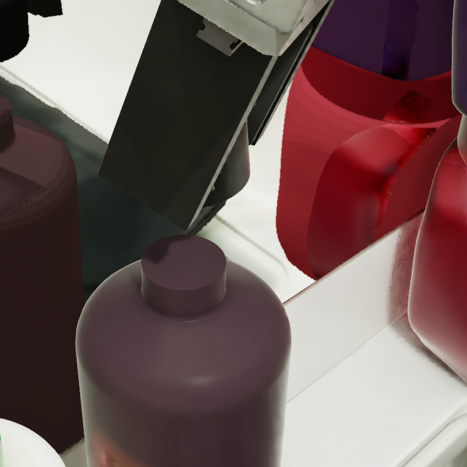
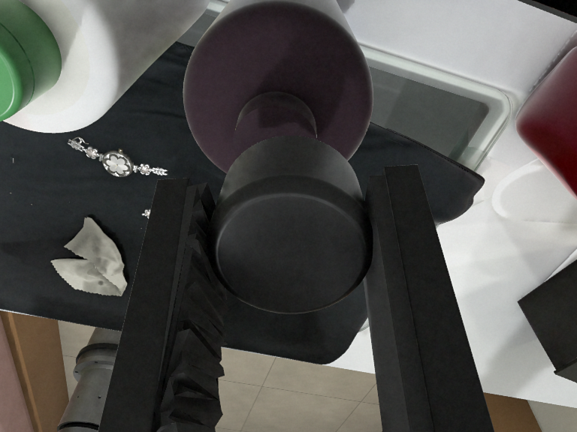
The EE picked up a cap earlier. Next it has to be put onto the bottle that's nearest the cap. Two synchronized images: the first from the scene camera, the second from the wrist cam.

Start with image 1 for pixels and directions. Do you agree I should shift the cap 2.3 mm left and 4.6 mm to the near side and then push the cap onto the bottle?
Not yet. Swing the cap's back end 6° right and 3° to the near side, pivoting on its leading end. Then make that move, and guide it straight on.
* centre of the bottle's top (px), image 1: [183, 261]
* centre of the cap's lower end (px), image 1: [192, 176]
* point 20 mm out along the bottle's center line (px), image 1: [184, 209]
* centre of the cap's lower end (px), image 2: [291, 200]
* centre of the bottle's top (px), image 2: [275, 146]
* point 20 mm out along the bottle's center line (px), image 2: [272, 182]
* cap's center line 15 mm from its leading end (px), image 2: [290, 234]
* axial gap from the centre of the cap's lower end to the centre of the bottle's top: 28.8 mm
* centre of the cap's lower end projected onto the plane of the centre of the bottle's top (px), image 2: [291, 145]
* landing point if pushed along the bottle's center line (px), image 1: [191, 251]
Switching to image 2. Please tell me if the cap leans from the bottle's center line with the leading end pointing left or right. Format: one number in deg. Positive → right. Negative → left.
1
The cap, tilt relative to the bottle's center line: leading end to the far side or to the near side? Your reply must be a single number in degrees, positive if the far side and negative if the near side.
6
